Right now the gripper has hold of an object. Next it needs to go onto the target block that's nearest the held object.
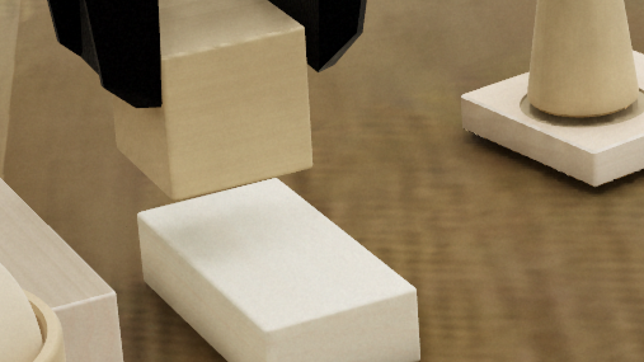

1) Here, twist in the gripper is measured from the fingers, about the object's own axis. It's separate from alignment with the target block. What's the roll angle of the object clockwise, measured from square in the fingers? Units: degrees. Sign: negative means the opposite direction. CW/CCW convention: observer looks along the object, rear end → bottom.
0
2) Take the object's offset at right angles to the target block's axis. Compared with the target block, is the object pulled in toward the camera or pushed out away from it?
Pushed out
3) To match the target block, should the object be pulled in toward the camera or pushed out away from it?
Pulled in
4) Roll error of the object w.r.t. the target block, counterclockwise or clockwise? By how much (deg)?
0 degrees
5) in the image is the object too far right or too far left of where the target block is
too far left
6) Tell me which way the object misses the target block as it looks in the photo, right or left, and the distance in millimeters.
Left, 9.1 millimeters
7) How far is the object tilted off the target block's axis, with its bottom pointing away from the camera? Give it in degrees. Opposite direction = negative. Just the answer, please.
1
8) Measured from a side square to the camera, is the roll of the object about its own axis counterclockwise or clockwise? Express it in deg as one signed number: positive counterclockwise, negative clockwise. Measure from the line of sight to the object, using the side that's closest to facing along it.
21
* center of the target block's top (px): (271, 248)
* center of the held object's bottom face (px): (213, 158)
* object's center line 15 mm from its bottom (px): (208, 83)
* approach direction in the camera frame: [0.06, 0.91, 0.41]
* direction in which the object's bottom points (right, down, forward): [0.04, 0.91, 0.42]
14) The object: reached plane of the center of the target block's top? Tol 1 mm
no
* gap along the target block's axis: 15.6 mm
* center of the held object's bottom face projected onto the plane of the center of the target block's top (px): (220, 235)
